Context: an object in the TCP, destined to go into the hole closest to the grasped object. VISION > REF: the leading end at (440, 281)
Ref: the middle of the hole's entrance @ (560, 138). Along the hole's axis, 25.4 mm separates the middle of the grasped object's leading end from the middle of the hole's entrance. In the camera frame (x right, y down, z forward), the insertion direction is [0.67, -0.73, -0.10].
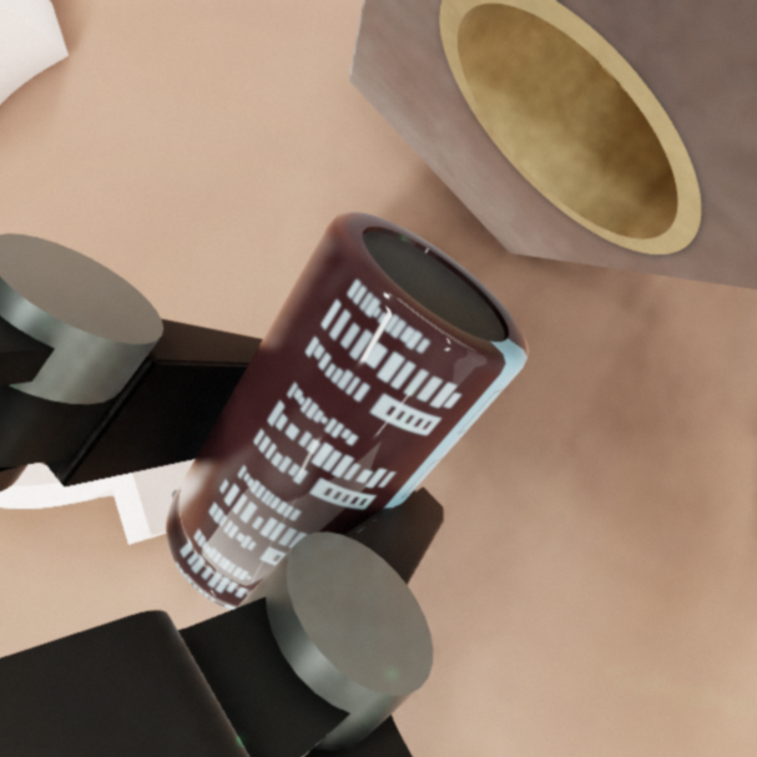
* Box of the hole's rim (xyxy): [457, 4, 677, 238]
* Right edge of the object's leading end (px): (532, 351)
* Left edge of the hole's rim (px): (458, 31)
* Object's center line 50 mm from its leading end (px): (280, 502)
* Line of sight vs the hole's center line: 68°
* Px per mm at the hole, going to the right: 7.4
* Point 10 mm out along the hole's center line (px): (510, 194)
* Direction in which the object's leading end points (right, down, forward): [0.57, -0.70, -0.44]
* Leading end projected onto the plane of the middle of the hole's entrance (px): (569, 136)
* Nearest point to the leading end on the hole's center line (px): (435, 278)

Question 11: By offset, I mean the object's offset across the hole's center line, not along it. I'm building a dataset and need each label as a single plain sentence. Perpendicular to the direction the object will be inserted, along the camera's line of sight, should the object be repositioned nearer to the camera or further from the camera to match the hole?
It should be repositioned further from the camera.

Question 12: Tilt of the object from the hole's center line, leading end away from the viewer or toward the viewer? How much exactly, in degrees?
Toward, 20°

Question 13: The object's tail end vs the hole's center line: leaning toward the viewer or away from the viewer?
Away
